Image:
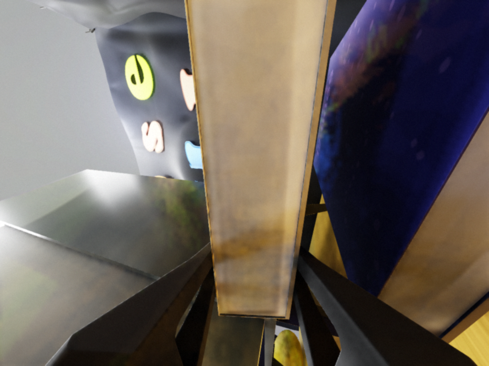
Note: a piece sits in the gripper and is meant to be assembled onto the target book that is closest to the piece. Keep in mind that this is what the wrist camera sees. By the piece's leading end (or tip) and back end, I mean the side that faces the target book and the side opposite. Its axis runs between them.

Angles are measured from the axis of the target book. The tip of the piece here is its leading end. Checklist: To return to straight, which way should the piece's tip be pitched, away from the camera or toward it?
The tip should be pitched 15° toward the camera.
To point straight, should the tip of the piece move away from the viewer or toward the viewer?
toward
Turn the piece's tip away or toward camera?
toward
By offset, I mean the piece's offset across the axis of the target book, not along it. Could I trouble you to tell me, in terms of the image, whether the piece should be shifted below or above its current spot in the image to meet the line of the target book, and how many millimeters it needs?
Above, 32.6 mm
